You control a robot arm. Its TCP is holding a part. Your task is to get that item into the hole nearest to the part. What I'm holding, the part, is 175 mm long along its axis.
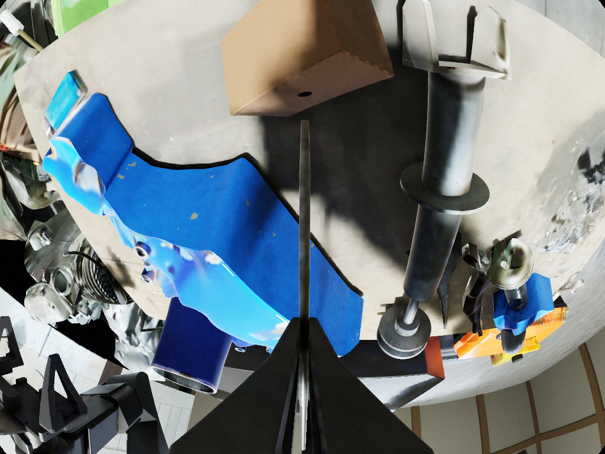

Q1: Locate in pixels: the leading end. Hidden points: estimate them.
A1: (305, 120)
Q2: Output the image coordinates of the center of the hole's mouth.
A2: (304, 94)
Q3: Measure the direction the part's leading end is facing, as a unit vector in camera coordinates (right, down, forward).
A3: [0.00, -0.99, -0.11]
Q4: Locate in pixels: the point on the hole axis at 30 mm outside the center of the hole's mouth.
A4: (318, 166)
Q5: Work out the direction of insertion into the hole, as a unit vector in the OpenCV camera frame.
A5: [-0.17, -0.97, -0.18]
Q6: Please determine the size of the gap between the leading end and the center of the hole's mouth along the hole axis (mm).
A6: 11.2
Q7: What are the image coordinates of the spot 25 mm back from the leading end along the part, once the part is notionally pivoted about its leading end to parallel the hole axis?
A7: (316, 183)
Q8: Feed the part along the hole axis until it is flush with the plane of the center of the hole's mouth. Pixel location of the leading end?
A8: (300, 94)
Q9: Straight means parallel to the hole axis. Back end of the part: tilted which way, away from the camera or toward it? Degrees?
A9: Toward the camera, 5°
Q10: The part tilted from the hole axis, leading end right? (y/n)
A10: Yes
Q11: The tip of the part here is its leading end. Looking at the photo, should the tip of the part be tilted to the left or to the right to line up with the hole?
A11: To the left.
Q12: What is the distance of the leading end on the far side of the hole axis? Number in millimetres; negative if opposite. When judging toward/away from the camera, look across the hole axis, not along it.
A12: -0.5
